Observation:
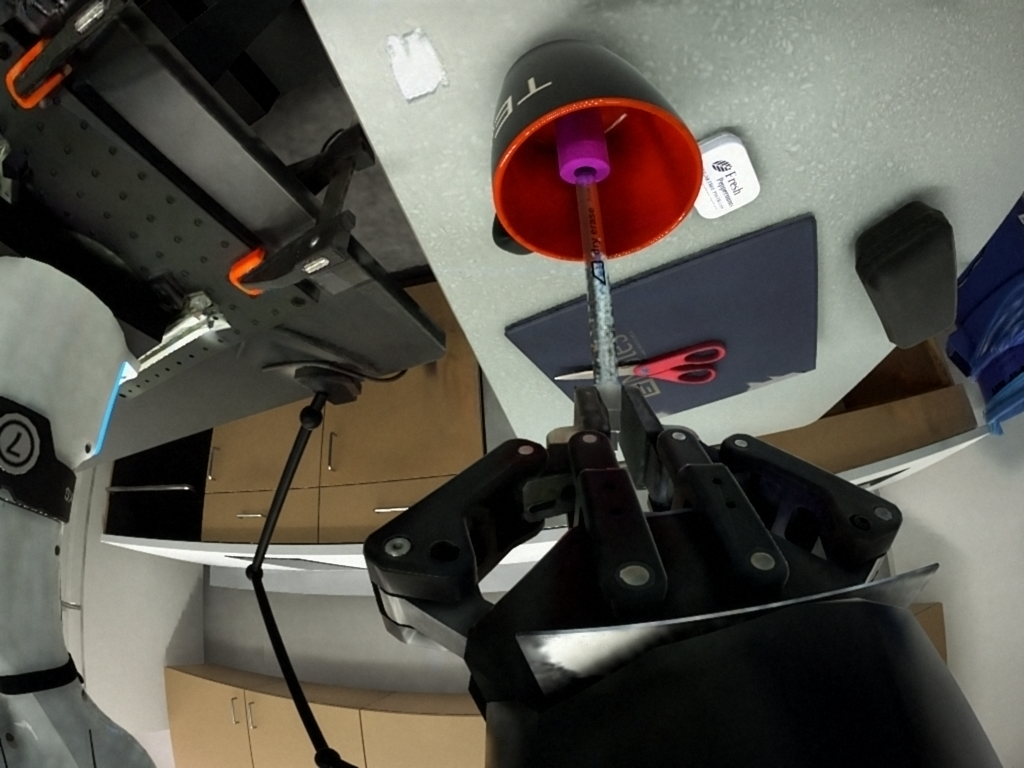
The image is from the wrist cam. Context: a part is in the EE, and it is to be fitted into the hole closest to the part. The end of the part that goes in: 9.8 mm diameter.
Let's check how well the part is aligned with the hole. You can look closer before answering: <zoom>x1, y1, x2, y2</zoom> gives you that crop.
<zoom>530, 130, 650, 250</zoom>
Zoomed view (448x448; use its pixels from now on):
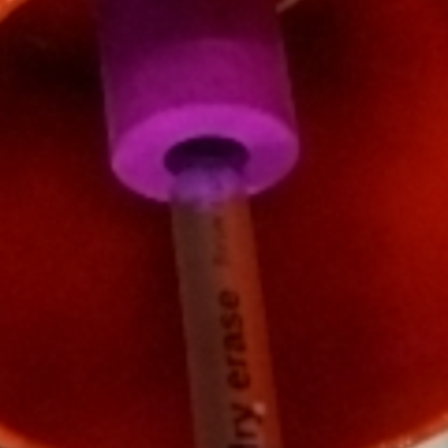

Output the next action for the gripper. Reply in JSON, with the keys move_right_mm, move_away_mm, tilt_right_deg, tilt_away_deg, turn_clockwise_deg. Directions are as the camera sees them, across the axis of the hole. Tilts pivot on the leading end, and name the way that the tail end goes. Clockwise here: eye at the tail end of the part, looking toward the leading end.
{"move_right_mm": 0.3, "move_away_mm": -2.5, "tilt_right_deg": 0, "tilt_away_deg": 8, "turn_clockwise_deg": 0}

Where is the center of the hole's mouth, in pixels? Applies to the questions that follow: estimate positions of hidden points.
(206, 158)

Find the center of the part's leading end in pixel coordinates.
(206, 185)

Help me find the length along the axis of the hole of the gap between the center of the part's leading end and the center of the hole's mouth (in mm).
2.5 mm

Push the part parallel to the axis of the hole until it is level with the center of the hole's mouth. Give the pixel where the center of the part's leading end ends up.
(204, 168)

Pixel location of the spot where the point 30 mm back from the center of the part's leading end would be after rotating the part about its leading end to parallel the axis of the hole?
(231, 400)
